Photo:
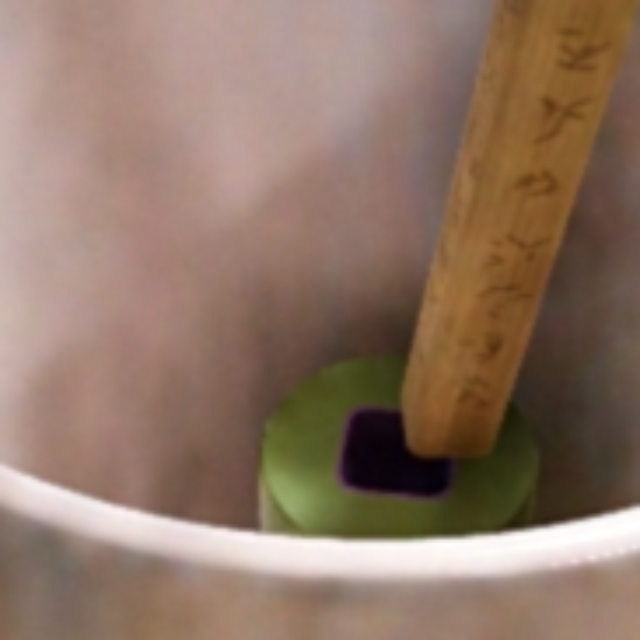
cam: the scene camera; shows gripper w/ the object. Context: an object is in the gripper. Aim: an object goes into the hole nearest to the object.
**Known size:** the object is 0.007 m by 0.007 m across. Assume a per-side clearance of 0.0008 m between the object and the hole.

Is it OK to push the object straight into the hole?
Not yet. Tilt the object's top 6° left and 9° away from the camera, pivoting on its leading end. Turn it 14° clockwise, as seen from its top. Move the object 3.6 mm left and 2.1 mm towards the camera. Then guide it straight in.

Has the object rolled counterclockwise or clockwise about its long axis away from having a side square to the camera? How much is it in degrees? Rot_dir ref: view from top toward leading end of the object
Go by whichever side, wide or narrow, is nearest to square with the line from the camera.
Counterclockwise, 21°
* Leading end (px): (445, 423)
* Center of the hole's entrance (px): (398, 452)
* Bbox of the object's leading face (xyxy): [397, 386, 494, 462]
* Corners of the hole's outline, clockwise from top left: (351, 407), (457, 418), (447, 499), (337, 486)
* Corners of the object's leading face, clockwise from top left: (397, 388), (482, 386), (494, 460), (407, 462)
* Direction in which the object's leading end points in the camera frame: [-0.05, 0.55, 0.84]
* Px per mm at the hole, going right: 12.6
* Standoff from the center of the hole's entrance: 1.4 mm
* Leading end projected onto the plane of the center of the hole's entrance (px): (444, 435)
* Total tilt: 11°
